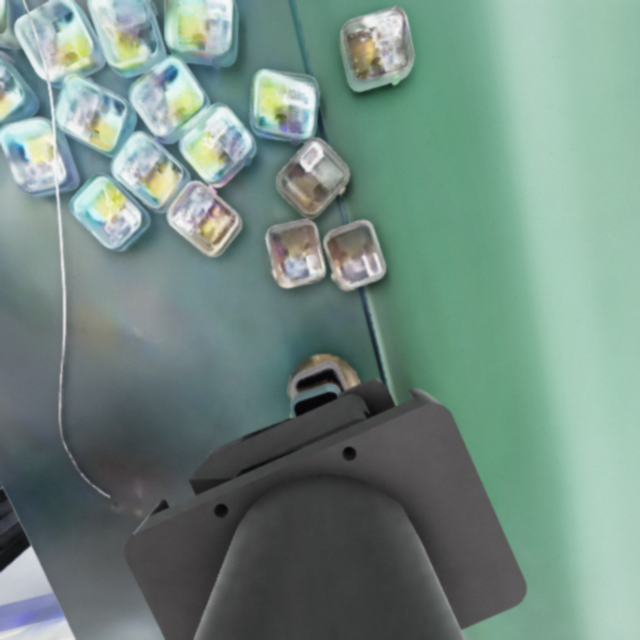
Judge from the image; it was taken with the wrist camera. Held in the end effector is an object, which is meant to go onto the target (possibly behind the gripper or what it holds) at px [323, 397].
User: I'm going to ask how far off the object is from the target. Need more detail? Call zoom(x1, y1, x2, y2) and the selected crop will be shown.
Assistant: zoom(260, 340, 430, 510)
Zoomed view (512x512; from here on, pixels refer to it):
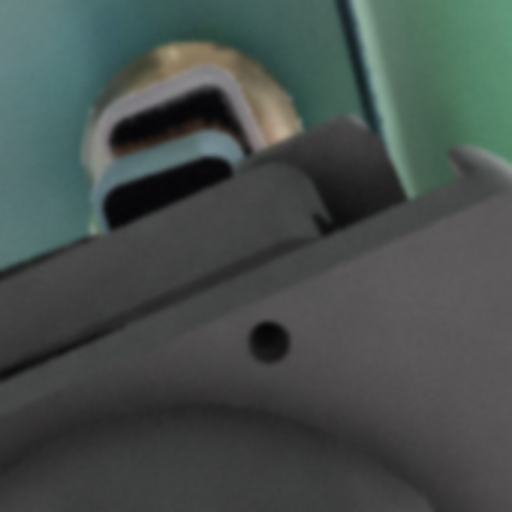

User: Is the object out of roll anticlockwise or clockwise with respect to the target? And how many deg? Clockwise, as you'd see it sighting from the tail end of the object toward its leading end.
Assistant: 6 degrees clockwise

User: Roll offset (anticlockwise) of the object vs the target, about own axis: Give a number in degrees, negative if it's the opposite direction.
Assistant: -6

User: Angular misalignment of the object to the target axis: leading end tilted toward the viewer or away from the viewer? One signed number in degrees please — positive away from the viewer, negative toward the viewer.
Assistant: -1

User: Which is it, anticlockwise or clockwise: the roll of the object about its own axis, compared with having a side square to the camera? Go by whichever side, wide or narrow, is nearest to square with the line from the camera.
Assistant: anticlockwise

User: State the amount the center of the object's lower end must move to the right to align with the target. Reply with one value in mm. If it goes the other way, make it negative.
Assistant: 1.9

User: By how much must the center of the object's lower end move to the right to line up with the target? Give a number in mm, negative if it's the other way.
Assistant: 1.9

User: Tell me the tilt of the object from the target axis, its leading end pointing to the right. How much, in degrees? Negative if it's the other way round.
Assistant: -1

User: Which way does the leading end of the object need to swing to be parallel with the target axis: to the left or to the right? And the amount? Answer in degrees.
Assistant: 1 degree right

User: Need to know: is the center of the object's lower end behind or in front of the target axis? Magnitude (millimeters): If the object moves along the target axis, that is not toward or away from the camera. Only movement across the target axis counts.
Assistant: 11.8 mm behind

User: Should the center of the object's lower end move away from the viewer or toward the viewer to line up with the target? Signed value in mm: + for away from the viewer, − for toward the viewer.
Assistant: -11.8
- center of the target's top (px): x=192, y=172
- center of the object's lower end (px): x=186, y=222
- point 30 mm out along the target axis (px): x=196, y=242
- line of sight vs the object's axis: 31 degrees
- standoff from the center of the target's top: 1.7 mm
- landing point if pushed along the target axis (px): x=186, y=219
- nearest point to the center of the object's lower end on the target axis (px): x=192, y=176
